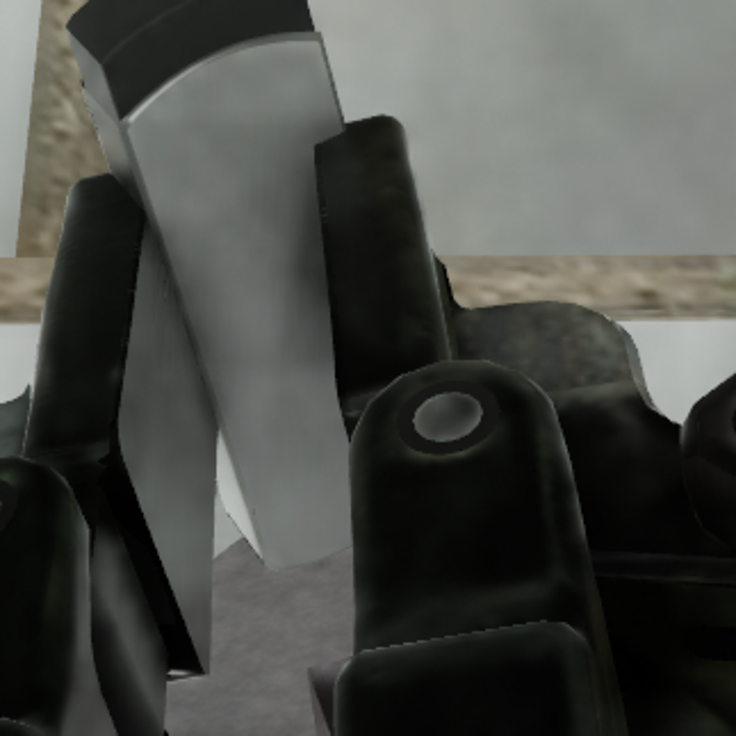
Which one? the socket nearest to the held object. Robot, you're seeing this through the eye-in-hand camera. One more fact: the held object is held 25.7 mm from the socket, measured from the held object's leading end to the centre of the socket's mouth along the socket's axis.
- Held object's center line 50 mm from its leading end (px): [193, 39]

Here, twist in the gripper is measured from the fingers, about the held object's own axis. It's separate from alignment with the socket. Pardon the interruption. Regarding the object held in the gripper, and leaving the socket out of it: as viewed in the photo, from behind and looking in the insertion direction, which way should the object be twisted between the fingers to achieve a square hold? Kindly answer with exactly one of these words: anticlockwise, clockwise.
clockwise
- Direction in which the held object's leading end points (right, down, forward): [0.24, 0.84, 0.50]
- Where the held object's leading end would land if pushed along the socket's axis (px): [401, 707]

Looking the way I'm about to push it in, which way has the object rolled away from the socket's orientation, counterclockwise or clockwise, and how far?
Counterclockwise, 20°.

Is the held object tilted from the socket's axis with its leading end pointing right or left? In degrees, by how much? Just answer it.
Left, 1°

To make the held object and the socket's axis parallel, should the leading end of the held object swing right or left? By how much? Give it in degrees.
Right, 1°
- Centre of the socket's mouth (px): [411, 687]
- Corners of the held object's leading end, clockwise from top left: [243, 526], [388, 450], [435, 504], [285, 585]
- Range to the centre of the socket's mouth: 19.6 cm
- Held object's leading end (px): [338, 515]

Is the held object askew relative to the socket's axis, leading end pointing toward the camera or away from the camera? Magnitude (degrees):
Toward, 1°
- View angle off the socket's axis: 42°

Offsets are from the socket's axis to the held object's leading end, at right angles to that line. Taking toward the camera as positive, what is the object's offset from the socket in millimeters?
2.0 mm
